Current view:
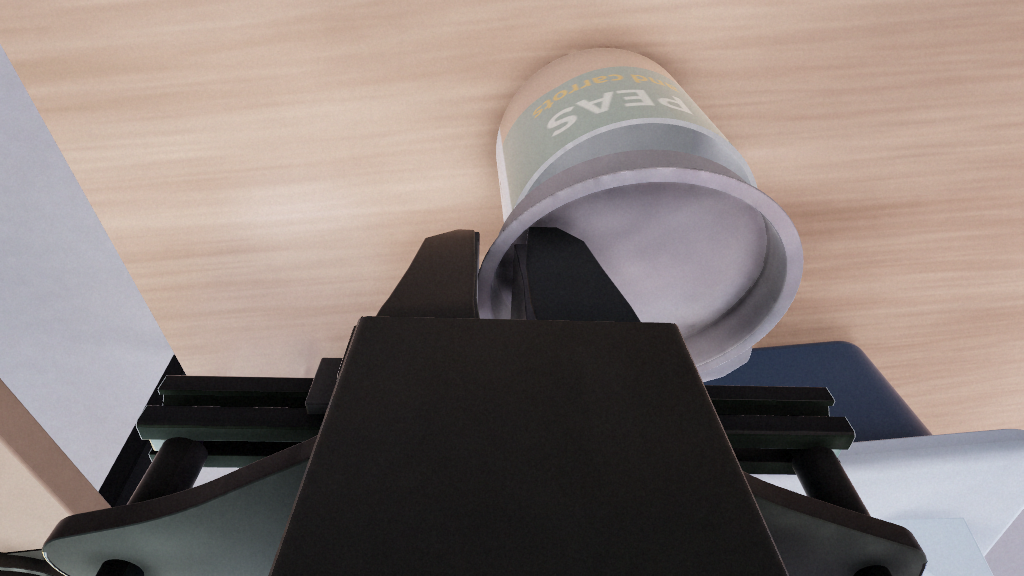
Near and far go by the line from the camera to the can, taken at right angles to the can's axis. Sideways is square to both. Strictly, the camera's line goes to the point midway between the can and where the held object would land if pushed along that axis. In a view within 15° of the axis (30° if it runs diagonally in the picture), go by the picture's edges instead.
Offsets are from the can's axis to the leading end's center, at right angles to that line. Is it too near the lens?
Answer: Yes
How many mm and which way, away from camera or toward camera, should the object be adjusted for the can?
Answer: 7.3 mm away from the camera.
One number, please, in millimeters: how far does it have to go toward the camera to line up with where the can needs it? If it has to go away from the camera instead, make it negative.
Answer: -7.3 mm
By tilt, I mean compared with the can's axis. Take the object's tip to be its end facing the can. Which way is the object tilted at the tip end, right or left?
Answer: Right
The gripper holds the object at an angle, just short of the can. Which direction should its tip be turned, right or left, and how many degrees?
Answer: Left, 7 degrees
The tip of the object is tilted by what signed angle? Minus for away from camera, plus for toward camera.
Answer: +8°
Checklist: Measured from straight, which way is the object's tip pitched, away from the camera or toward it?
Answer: The tip is pitched 8° toward the camera.
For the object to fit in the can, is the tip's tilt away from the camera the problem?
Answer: No
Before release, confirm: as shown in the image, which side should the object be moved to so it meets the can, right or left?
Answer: Right
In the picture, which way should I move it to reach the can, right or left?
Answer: right
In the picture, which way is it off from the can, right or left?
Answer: left
